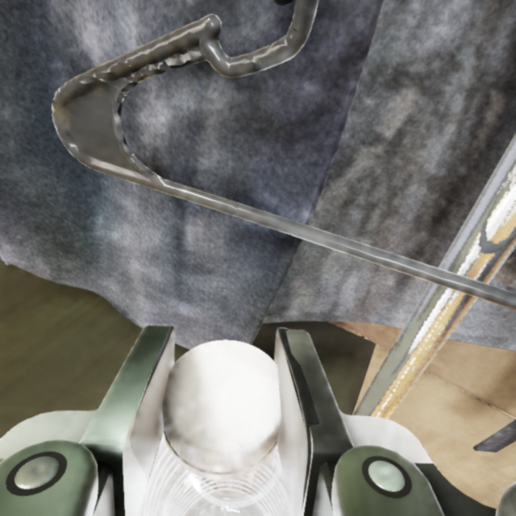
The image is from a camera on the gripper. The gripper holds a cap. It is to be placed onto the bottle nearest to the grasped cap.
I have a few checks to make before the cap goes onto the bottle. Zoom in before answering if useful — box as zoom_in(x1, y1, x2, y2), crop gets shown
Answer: zoom_in(120, 296, 340, 516)
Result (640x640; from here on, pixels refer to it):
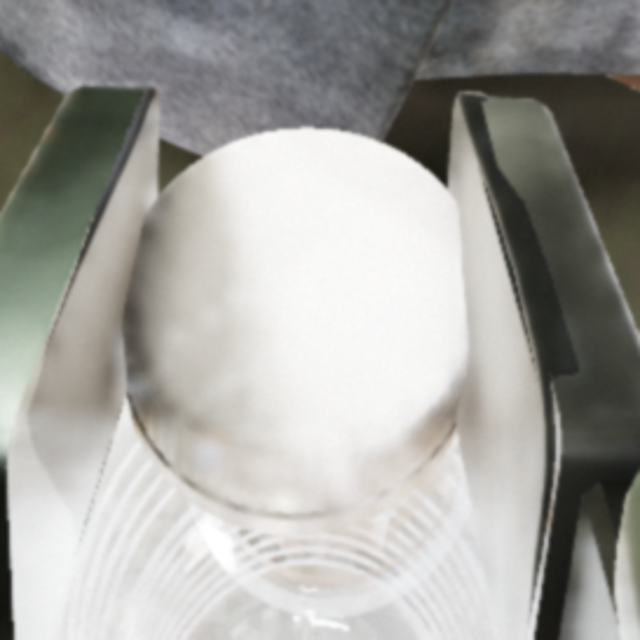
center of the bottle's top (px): (339, 388)
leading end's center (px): (302, 347)
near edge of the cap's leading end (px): (285, 537)
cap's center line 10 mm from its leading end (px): (305, 277)
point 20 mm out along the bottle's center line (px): (350, 282)
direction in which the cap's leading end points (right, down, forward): [-0.08, 0.80, 0.59]
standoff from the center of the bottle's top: 12.9 mm
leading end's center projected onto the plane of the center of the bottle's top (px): (299, 411)
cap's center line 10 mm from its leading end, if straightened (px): (305, 288)

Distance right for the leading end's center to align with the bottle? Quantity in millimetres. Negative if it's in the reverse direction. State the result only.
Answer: 3.5

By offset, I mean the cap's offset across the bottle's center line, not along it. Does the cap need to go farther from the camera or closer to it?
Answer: Farther from the camera, by 2.1 mm.

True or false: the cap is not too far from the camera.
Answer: True

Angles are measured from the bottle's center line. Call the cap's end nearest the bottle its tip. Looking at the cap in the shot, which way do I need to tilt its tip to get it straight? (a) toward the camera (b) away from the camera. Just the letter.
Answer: b

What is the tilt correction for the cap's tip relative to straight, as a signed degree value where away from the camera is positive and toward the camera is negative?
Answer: +5°
